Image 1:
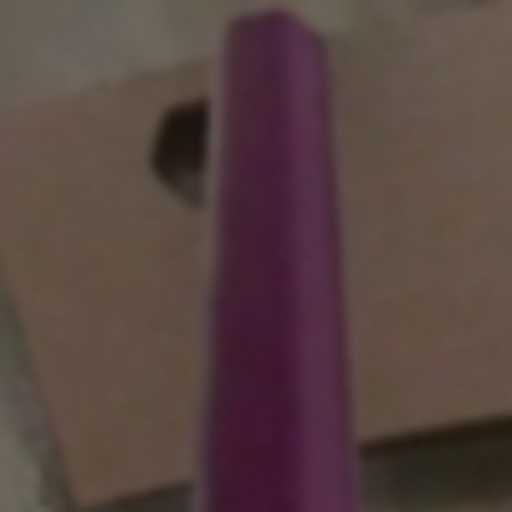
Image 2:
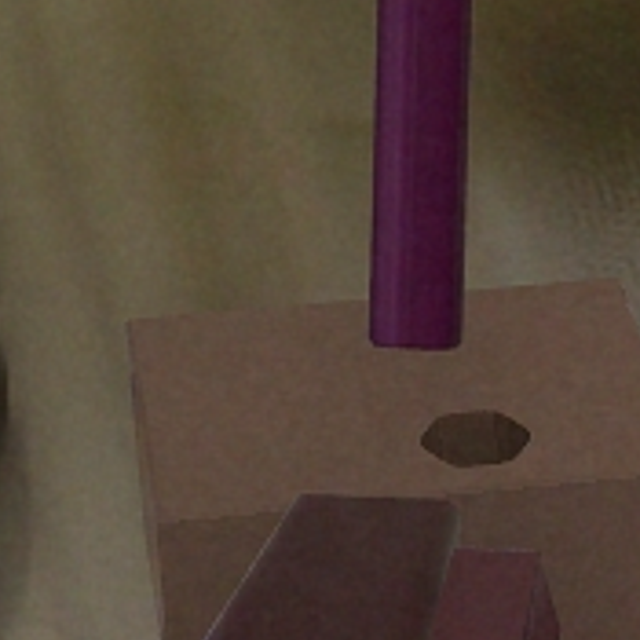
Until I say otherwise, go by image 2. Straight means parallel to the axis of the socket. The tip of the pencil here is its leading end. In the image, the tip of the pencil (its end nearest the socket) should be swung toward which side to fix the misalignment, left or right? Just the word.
right
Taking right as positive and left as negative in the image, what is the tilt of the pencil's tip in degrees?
-3°
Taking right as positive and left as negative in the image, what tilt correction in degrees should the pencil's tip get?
3°
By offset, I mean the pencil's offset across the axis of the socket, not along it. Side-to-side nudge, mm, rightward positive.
5.1 mm
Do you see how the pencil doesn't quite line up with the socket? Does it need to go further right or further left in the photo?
It needs to go further right.
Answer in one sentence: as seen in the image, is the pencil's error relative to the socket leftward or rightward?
Its error is leftward.
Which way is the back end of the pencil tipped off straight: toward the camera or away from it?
The back end is tipped away from the camera.
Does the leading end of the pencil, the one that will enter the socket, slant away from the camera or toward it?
toward
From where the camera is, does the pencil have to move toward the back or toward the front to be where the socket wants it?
back
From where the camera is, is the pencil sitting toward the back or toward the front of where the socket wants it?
front
